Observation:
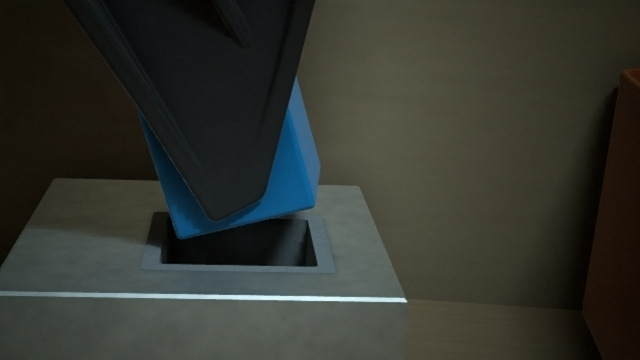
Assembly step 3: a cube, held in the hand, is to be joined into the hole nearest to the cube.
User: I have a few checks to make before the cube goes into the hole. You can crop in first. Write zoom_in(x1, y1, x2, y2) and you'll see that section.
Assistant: zoom_in(80, 30, 410, 360)
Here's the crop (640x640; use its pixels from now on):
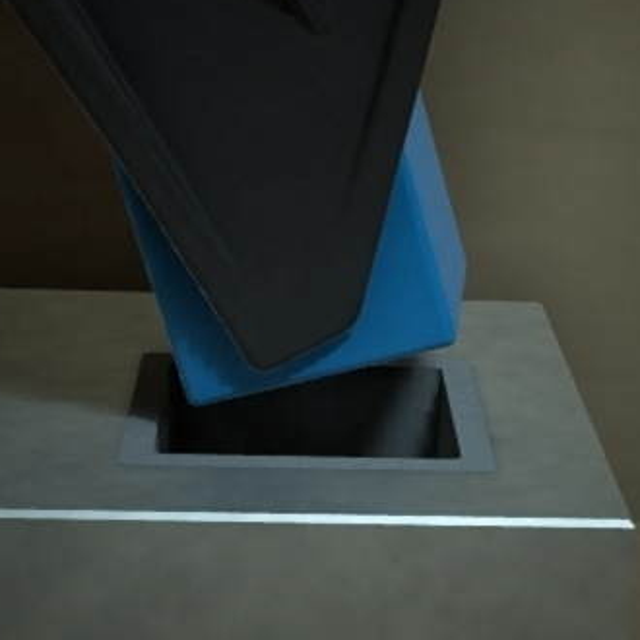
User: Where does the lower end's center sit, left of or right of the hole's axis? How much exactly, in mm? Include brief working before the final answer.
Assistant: Lower end at (336, 335), hole at (307, 407)
Gap along the axis ≈ 8.3 mm
Pushed straight in, it lands at (334, 406)
Its miss has a component of 26.7 px right
Scale that way ≈ 8.91 px/mm
Offset = 26.7 / 8.91 = 3.0 mm
Answer: 3.0 mm right
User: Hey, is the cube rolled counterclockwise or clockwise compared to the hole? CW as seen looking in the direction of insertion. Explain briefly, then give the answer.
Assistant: Across its lower end, its midline runs from (210, 365) to (463, 305)
Matched to the hole, that would run from (209, 370) to (463, 300)
So it's rolled about 7° clockwise
Answer: Clockwise
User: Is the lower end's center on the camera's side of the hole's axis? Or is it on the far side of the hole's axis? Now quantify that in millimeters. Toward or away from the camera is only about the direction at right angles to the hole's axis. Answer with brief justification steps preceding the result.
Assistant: Lower end at (336, 335), hole at (307, 407)
Gap along the axis ≈ 8.3 mm
Pushed straight in, it lands at (334, 406)
Its miss has a component of 2.0 px away from the camera
Scale that way ≈ 2.8 px/mm
Offset = 2.0 / 2.8 = 0.7 mm
Answer: 0.7 mm to the far side
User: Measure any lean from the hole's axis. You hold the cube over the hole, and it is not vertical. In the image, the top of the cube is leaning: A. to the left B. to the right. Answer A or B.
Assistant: A
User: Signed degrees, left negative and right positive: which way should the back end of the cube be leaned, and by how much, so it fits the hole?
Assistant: +17°
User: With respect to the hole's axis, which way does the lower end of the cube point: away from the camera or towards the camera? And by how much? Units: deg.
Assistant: 0°
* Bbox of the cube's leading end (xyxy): [188, 268, 468, 410]
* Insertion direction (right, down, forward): [-0.05, 0.96, 0.26]
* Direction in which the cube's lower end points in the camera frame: [0.25, 0.93, 0.27]
